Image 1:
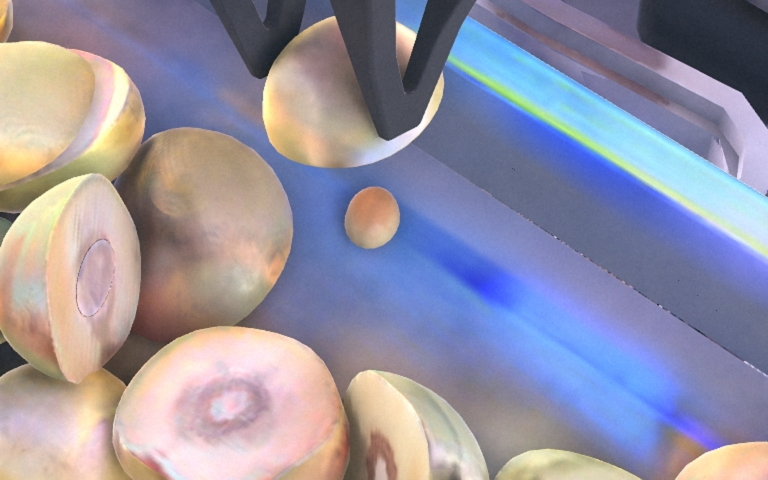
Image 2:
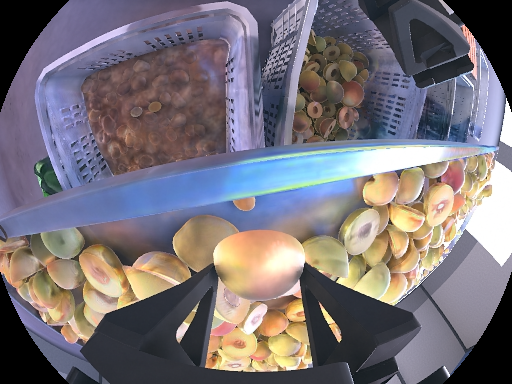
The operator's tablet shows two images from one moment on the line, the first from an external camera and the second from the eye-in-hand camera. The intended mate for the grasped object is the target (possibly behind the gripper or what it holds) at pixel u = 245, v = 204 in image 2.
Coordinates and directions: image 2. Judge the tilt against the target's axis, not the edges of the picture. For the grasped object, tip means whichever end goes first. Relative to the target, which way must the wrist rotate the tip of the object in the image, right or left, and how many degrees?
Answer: Left, 15 degrees
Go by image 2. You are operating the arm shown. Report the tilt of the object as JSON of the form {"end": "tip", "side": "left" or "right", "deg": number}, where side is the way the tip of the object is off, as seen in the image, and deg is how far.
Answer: {"end": "tip", "side": "right", "deg": 15}
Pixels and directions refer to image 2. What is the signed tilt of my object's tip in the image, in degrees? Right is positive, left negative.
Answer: 15°
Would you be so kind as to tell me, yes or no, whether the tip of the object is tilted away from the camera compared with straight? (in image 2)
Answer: No
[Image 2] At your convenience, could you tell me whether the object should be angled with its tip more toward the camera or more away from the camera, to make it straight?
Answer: Away
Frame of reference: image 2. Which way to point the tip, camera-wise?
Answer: Away from the camera.
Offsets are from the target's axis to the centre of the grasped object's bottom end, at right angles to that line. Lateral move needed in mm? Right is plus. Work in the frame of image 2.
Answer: 3.1 mm
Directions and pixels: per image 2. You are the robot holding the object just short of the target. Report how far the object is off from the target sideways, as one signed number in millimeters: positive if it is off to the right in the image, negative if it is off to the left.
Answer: -3.1 mm
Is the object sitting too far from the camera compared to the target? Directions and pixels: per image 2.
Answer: Yes
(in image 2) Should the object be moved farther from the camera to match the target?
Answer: No
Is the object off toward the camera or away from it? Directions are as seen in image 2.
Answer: away
